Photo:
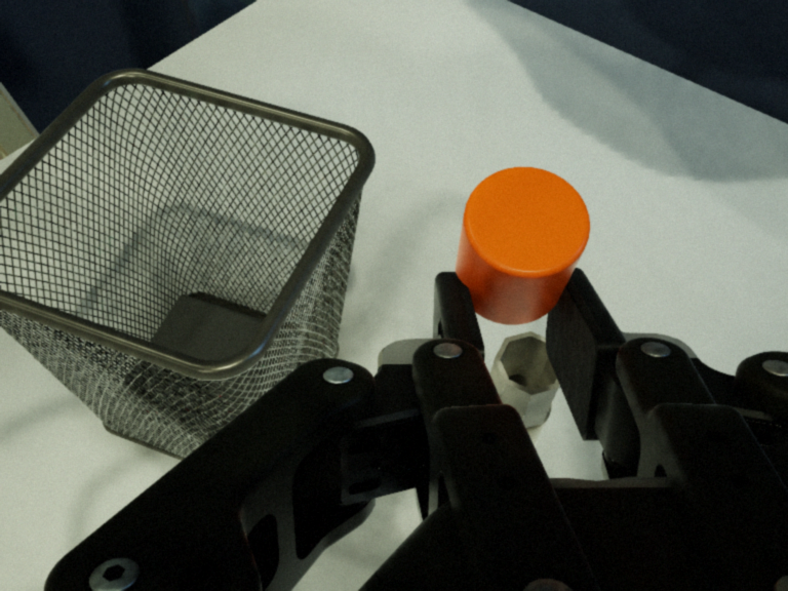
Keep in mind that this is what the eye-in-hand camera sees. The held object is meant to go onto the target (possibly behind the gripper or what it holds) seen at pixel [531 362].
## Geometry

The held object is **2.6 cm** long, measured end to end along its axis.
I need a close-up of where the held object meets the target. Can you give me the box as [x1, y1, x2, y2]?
[320, 200, 630, 510]
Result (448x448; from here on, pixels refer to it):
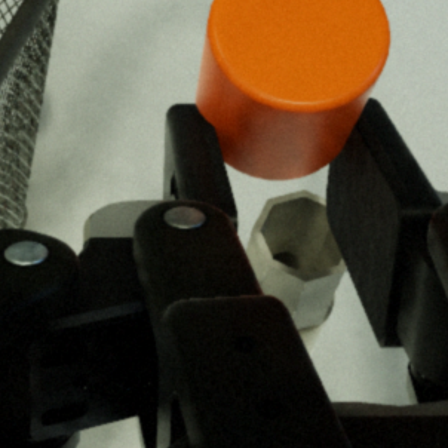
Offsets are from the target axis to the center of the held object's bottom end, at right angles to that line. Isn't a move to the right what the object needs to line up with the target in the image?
Yes
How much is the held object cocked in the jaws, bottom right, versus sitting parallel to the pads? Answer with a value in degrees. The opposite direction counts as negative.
1.5
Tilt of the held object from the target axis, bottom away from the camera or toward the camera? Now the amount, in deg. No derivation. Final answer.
Away, 12.3°
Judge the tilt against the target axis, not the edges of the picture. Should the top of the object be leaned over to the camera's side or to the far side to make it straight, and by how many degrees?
To the far side, 12.3 degrees.
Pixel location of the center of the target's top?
[305, 234]
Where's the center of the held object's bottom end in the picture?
[273, 109]
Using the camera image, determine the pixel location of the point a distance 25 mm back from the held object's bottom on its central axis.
[298, 31]
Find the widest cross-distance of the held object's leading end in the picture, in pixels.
159 px
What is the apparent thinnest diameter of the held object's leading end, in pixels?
141 px
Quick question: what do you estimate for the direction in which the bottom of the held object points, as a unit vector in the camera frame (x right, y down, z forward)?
[0.01, 0.39, 0.92]
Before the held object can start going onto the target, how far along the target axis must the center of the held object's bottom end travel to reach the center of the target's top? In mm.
35.9 mm
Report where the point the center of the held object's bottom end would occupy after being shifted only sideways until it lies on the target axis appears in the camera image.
[346, 115]
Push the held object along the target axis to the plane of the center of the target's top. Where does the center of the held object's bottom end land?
[243, 228]
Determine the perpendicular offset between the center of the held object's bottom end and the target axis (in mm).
11.3 mm
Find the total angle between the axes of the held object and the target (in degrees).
12.5°
